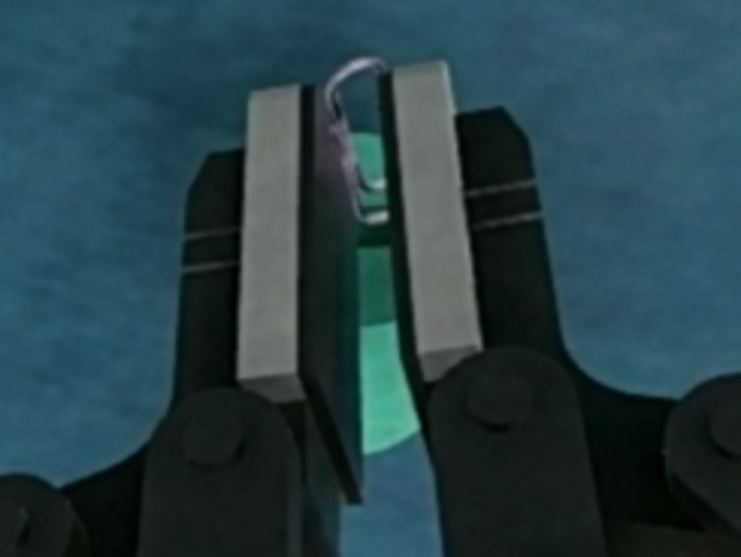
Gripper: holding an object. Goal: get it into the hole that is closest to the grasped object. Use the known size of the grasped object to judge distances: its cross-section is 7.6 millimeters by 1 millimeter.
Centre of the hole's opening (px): [356, 226]
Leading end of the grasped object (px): [393, 215]
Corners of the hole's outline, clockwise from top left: [301, 206], [407, 204], [411, 246], [303, 248]
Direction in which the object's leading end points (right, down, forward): [0.15, 0.55, 0.82]
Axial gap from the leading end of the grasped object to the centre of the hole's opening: 6.4 mm
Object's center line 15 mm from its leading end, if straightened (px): [403, 134]
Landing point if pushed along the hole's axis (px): [389, 246]
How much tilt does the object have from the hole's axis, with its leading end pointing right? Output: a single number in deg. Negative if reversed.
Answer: 13
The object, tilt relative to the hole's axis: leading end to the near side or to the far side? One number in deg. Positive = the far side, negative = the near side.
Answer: 5
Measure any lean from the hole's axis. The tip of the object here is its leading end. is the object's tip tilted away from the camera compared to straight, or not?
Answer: yes
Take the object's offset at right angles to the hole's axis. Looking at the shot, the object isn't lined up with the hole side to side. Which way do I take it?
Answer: Left
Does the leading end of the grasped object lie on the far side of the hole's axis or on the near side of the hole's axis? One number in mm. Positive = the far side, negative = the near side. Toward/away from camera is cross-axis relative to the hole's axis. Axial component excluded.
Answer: -2.2
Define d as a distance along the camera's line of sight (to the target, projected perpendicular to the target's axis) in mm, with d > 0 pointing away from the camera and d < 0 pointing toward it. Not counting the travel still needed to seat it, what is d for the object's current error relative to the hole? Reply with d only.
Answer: -2.2
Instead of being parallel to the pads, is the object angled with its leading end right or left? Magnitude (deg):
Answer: 0 degrees
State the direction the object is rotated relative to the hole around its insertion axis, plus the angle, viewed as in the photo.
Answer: counterclockwise, 23°
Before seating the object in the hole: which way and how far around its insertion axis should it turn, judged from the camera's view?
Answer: clockwise 23°
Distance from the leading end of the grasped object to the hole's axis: 4.7 mm
